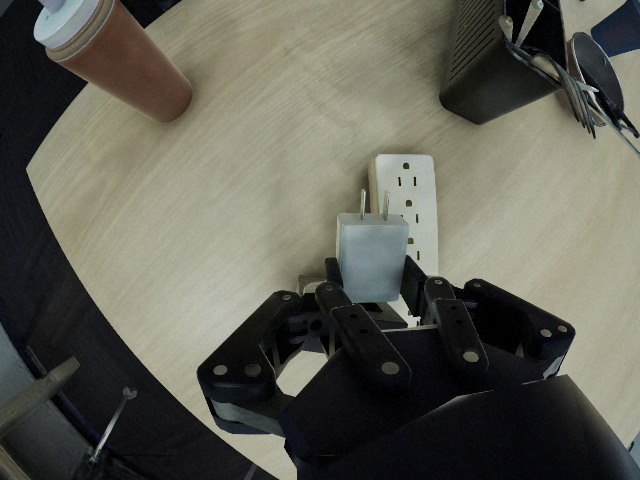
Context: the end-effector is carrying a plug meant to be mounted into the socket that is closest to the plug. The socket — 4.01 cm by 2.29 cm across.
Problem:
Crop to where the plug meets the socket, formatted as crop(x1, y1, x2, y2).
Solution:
crop(280, 170, 470, 360)
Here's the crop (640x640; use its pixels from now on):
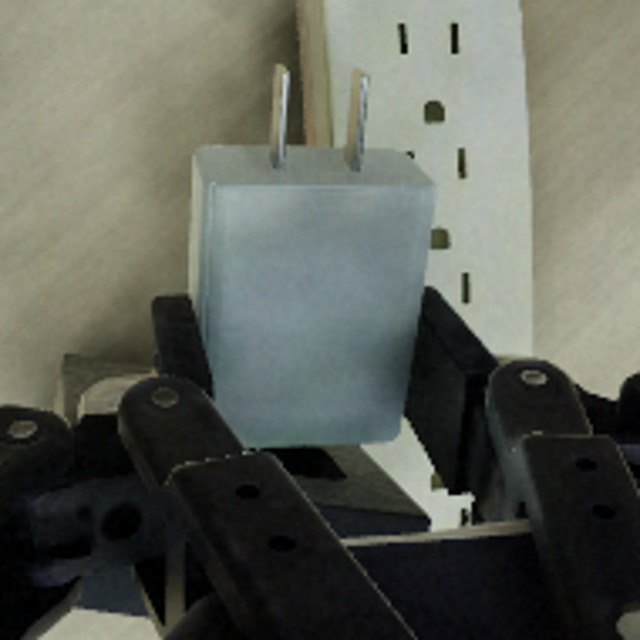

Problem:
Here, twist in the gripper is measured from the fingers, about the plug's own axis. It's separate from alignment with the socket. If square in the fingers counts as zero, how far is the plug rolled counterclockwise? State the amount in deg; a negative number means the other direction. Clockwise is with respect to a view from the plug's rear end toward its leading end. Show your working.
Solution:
Across its leading end, its midline runs from (186, 419) to (389, 413)
Square in the fingers, that would run from (186, 418) to (389, 414)
So it's rolled about 1° counterclockwise
Answer: 1

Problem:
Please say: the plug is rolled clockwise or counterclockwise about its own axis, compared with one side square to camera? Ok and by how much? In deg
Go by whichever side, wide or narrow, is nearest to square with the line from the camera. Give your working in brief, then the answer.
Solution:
Across its leading end, its midline runs from (186, 419) to (389, 413)
Square to the camera, that would run from (187, 404) to (393, 427)
So it's rolled about 15° counterclockwise
Answer: 15 degrees counterclockwise

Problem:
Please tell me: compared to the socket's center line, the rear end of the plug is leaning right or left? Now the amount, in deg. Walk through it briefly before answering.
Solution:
Leading end at (290, 416)
50 mm back along its center line: (318, 153)
If it were straight, that would be at (347, 145)
The difference has a component of 27.7 px left
At about 5.88 px/mm, that's 27.7 / 5.88 = 4.7 mm
Its rear end leans asin(4.7 / 50) = 5° that way, so its leading end points right
Answer: 5 degrees left

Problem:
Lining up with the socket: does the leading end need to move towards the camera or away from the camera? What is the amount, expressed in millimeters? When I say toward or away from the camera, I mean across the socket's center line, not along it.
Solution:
Can't tell exactly from this view: probably between 6.0 mm towards and 4.0 mm away. A closer look or another angle would help.

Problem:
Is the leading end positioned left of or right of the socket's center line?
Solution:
Right

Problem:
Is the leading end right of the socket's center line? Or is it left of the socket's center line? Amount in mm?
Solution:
8.4 mm right

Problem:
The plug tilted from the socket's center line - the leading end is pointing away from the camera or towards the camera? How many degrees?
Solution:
20 degrees away

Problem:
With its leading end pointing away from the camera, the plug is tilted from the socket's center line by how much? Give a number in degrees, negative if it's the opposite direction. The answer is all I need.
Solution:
20
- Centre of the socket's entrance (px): (236, 449)
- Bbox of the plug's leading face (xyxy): [180, 383, 405, 453]
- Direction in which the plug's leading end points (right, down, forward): [-0.02, 0.92, 0.38]
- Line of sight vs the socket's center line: 75 degrees
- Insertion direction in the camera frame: [-0.19, 0.98, 0.07]
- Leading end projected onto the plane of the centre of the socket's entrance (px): (279, 461)
